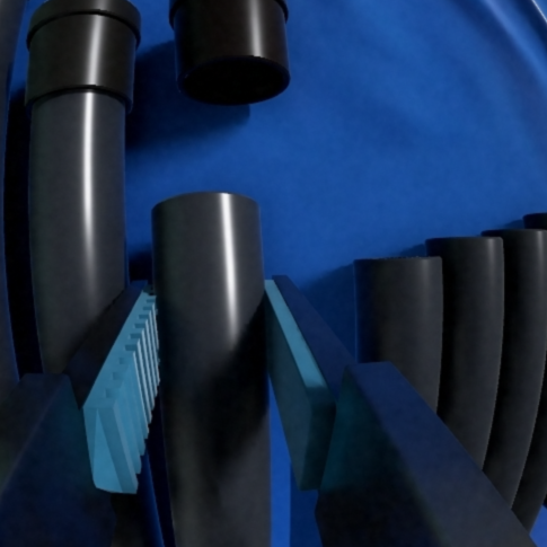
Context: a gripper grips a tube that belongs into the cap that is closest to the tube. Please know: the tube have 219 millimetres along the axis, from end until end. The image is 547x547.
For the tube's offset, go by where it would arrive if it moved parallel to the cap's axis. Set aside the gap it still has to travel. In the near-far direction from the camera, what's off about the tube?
It's too near the camera.
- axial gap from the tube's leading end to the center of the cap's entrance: 34.0 mm
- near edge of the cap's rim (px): (234, 58)
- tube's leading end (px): (205, 208)
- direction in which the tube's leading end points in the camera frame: [-0.05, -1.00, -0.01]
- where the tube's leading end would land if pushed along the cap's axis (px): (199, 79)
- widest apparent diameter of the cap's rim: 100 px
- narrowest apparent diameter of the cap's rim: 44 px
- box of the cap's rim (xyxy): [184, 59, 284, 103]
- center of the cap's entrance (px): (233, 83)
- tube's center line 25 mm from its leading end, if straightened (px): (210, 315)

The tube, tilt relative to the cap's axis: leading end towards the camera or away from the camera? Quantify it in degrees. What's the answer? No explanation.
9 degrees away

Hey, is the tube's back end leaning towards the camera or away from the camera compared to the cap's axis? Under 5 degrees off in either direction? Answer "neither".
towards
